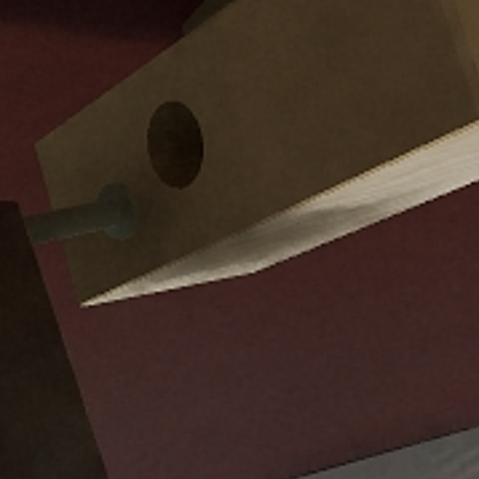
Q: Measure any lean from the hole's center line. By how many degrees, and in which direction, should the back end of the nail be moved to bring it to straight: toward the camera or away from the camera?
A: 4.1°, away from the camera
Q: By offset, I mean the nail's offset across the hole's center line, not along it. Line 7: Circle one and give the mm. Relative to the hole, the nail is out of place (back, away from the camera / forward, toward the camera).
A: Back, away from the camera, 5.7 mm
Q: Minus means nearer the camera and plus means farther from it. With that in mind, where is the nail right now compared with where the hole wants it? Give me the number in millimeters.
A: +5.7 mm
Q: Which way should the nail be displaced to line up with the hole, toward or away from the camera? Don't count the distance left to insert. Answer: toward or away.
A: toward
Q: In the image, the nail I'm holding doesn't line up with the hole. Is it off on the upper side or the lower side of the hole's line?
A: lower
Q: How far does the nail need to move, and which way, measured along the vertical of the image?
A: 5.9 mm toward the top
